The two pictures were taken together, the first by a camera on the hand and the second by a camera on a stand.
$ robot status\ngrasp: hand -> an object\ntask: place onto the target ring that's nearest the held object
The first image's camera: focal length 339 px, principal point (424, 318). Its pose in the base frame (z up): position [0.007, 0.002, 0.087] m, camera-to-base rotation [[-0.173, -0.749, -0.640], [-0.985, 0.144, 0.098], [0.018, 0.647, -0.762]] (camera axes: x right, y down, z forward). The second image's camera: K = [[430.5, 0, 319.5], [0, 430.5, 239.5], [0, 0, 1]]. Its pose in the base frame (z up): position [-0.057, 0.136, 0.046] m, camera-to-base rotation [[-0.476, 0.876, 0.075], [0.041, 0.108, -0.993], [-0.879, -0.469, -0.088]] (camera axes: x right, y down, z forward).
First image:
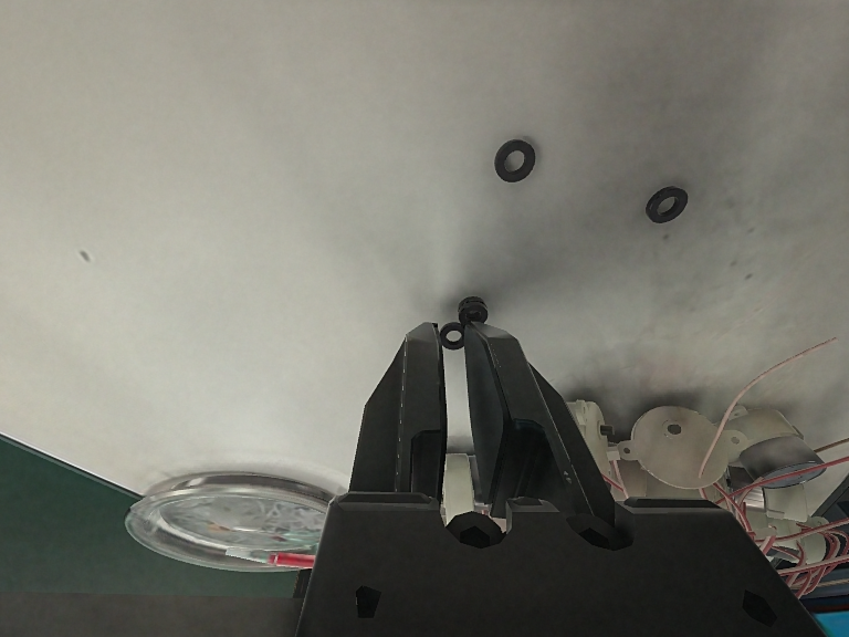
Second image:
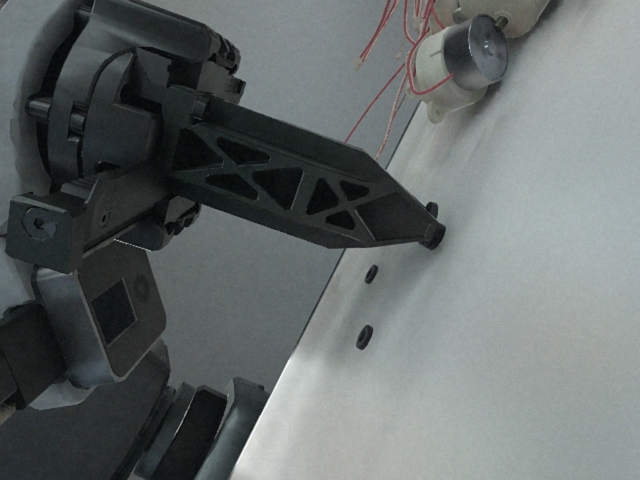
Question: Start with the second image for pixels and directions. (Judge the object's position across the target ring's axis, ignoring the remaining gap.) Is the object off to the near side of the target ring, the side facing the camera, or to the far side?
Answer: near

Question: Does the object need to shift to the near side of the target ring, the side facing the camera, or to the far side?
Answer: far

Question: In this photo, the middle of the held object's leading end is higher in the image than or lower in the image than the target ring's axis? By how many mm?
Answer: 4.8 mm higher

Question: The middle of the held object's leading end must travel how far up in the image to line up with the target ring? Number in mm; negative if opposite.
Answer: -4.8

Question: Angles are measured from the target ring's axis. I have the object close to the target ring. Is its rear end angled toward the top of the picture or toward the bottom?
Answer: Bottom

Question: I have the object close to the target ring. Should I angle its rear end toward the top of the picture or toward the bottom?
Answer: Top

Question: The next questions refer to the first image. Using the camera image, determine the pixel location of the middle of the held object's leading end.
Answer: (453, 334)

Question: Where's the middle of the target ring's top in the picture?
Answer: (473, 316)

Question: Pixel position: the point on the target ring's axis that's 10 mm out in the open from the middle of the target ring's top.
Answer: (477, 338)

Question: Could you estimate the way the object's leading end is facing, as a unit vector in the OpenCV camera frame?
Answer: [0.01, -0.45, 0.89]

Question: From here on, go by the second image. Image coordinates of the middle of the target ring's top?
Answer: (425, 231)

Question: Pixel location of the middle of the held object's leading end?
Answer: (432, 217)

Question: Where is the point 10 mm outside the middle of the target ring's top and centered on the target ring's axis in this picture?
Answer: (399, 216)

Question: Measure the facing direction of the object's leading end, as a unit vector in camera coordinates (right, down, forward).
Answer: [0.97, 0.25, 0.05]

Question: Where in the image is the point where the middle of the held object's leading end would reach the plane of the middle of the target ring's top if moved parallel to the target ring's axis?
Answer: (438, 221)

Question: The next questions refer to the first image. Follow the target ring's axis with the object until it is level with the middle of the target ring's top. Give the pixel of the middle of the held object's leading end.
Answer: (453, 329)

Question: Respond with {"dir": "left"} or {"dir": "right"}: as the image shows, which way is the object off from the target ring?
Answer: {"dir": "left"}

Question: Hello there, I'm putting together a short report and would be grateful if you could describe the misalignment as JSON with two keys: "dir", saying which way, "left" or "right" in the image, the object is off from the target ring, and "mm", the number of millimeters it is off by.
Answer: {"dir": "left", "mm": 7.1}
